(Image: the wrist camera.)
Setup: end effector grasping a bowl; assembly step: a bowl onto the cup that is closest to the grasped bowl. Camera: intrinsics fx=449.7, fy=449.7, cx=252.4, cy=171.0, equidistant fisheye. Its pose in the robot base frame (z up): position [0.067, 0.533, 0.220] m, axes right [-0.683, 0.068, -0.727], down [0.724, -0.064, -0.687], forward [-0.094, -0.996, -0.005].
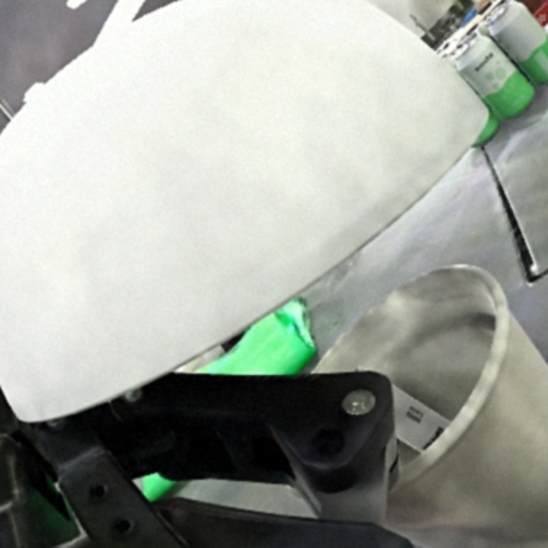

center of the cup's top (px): (378, 373)
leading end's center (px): (248, 257)
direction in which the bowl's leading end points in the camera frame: [0.55, 0.83, -0.06]
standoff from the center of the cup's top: 53 mm
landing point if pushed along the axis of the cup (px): (360, 356)
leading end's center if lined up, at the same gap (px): (254, 263)

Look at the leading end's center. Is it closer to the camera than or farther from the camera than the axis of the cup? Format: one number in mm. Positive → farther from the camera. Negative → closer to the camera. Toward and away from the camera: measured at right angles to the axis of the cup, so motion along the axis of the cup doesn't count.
18

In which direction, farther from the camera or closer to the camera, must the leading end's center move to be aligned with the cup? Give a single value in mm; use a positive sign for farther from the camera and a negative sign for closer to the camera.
-18

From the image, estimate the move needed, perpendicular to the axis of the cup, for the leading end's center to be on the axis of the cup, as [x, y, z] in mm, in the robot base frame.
[-0.8, 18.4, 0.0]

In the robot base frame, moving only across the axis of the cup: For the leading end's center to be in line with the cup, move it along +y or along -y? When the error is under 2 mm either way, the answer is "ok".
+y

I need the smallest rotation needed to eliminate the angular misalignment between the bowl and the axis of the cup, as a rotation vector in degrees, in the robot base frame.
[-2, 14, 0]

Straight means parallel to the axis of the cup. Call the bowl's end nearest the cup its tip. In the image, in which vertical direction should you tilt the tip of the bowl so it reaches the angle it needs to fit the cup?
Up

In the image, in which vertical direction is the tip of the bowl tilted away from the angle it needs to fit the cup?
Down

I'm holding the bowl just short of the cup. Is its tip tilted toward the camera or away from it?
Toward the camera.

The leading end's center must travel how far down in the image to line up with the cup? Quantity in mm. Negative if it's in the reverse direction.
0
